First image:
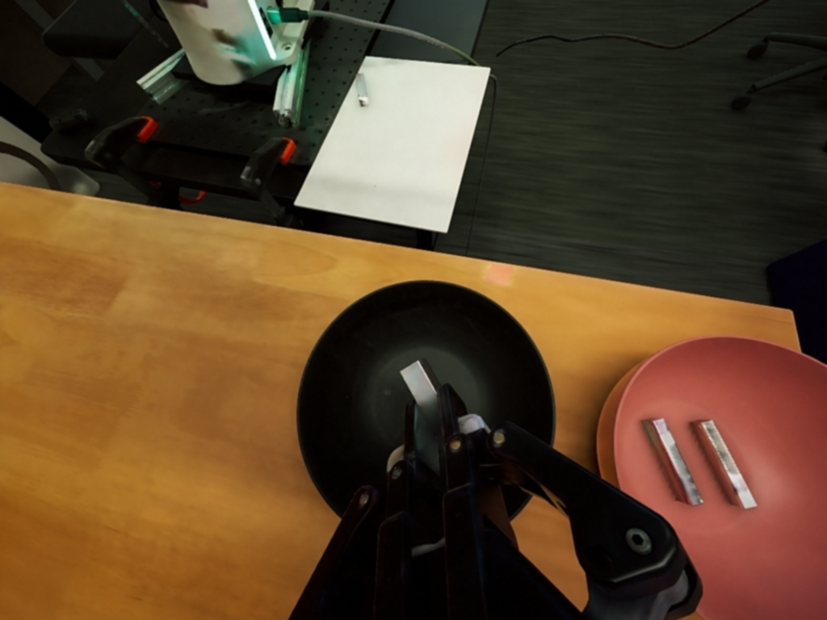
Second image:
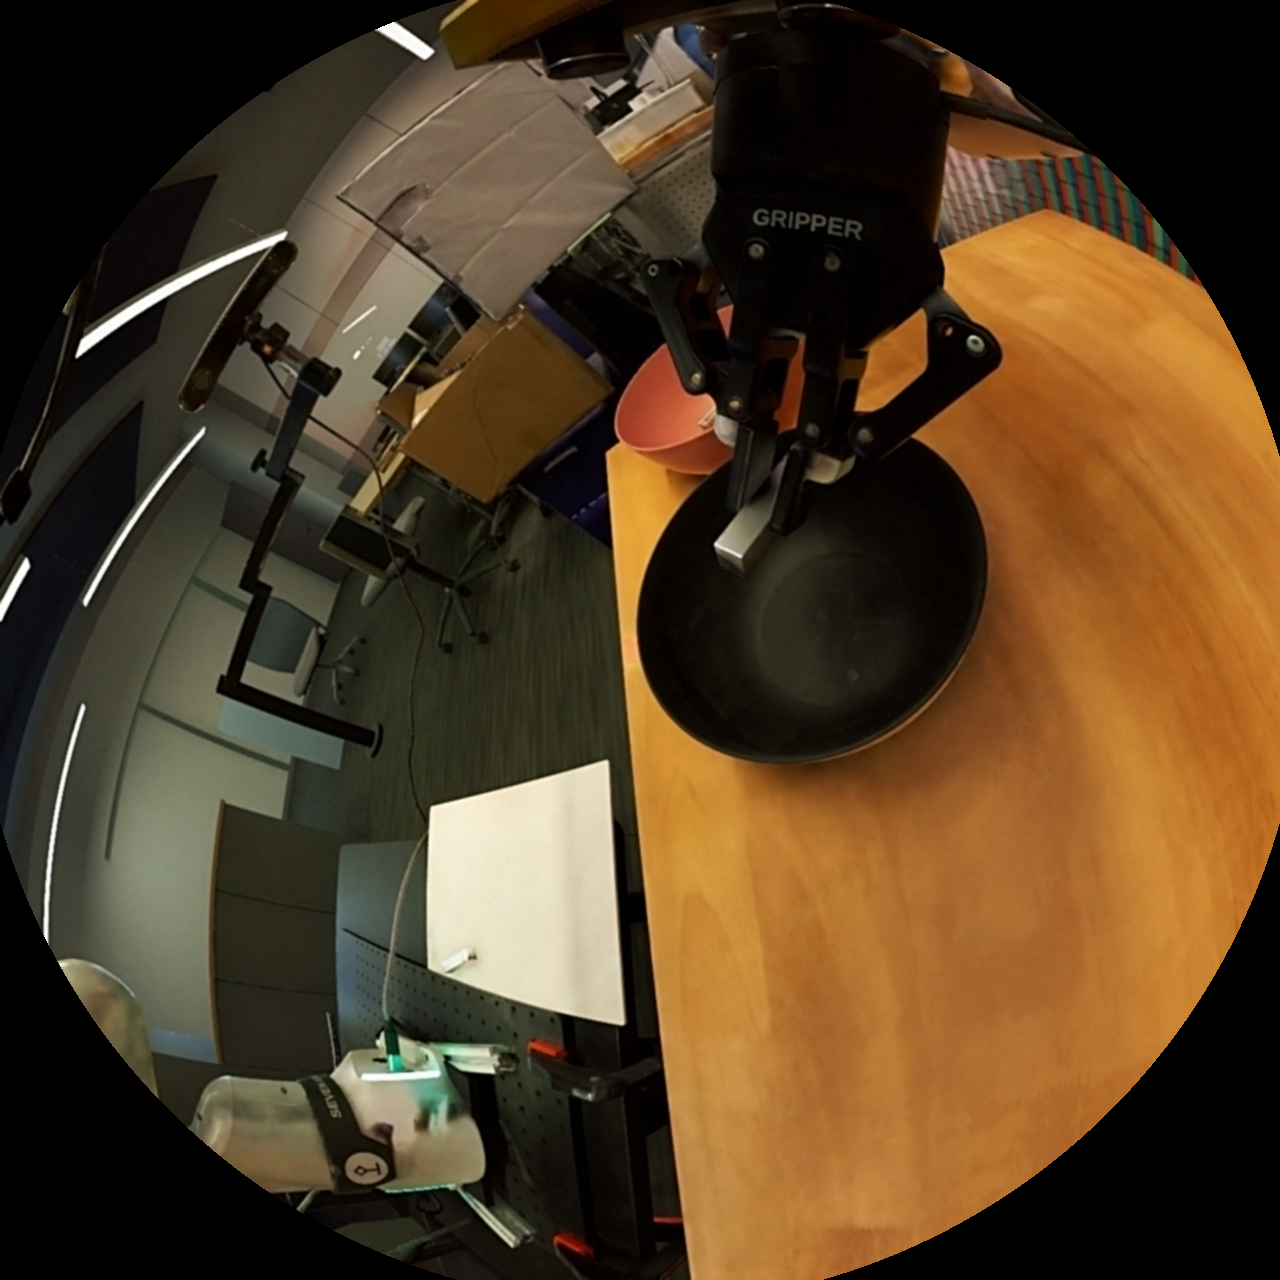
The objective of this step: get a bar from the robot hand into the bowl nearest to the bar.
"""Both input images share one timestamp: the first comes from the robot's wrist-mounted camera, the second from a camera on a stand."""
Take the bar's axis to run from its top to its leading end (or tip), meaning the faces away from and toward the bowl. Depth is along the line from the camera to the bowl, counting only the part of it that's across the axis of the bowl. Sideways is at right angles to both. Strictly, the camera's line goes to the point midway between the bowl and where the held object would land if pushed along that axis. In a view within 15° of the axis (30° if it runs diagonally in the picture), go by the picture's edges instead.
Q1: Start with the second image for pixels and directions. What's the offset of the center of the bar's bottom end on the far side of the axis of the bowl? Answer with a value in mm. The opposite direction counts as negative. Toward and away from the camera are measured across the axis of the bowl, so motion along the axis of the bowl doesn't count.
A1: 11.2

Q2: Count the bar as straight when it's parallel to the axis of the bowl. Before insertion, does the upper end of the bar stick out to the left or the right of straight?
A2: right

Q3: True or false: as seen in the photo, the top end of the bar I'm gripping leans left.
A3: False

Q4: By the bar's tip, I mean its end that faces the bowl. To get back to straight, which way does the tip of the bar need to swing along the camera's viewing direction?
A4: Toward the camera

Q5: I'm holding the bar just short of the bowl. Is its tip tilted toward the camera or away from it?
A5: Away from the camera.

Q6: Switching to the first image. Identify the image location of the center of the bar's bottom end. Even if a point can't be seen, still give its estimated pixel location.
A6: (439,403)

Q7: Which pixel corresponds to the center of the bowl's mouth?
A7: (422,396)

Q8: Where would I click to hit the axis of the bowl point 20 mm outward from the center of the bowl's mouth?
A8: (420,394)

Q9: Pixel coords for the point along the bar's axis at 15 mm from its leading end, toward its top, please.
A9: (435,411)

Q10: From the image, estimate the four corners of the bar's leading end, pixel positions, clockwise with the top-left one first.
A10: (407,366), (424,356), (474,441), (455,451)

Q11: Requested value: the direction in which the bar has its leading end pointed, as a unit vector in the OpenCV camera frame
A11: [0.24, 0.01, 0.97]

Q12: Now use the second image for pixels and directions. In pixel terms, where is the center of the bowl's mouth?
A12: (787,562)

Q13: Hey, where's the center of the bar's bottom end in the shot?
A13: (770,523)

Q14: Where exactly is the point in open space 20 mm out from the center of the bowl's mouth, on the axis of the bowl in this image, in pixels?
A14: (767,538)

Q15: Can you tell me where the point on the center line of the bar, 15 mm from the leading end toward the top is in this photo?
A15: (767,501)

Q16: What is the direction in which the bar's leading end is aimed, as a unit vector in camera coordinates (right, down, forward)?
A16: [0.31, 0.40, 0.87]

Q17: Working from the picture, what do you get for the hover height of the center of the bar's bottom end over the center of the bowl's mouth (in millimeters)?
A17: 13.9 mm

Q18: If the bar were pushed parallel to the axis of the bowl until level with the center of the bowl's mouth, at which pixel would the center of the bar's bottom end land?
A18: (784,540)

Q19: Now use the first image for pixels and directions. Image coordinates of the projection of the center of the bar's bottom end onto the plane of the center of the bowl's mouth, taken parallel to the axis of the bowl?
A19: (439,403)
